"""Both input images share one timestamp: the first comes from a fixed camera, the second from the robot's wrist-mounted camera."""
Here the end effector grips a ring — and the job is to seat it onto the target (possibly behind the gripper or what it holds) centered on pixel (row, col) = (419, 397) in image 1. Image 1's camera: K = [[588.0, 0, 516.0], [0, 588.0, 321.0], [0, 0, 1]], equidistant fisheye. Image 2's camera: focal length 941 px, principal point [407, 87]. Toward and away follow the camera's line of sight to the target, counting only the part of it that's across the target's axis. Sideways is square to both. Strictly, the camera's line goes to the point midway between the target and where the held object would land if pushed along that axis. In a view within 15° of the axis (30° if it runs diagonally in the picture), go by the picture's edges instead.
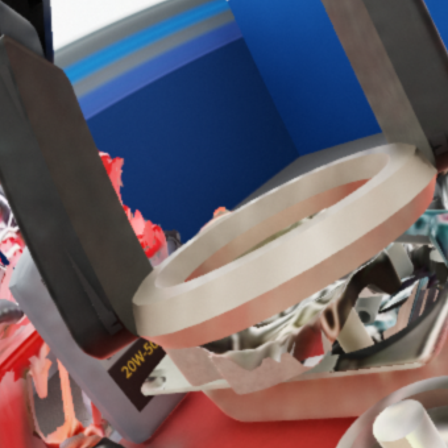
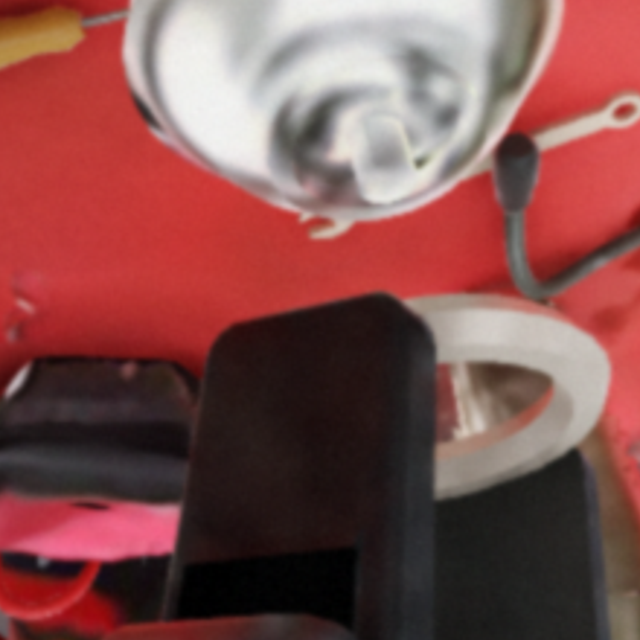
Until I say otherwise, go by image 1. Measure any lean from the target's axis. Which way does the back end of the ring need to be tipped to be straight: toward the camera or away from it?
The back end needs to be tipped toward the camera.
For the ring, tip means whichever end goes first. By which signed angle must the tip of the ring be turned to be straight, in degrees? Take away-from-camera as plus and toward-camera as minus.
+4.3°
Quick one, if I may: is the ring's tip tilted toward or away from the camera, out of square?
Toward
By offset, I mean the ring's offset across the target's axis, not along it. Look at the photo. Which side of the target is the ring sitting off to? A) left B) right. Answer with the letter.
A
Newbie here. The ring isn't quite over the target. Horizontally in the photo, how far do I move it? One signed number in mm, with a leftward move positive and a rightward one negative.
-0.9 mm
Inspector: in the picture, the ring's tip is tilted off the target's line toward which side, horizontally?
Left
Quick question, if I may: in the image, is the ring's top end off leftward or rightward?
It is off 1.9° rightward.
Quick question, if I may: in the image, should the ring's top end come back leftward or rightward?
It should come back 1.9° leftward.
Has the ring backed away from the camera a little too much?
Yes
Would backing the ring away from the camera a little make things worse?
Yes
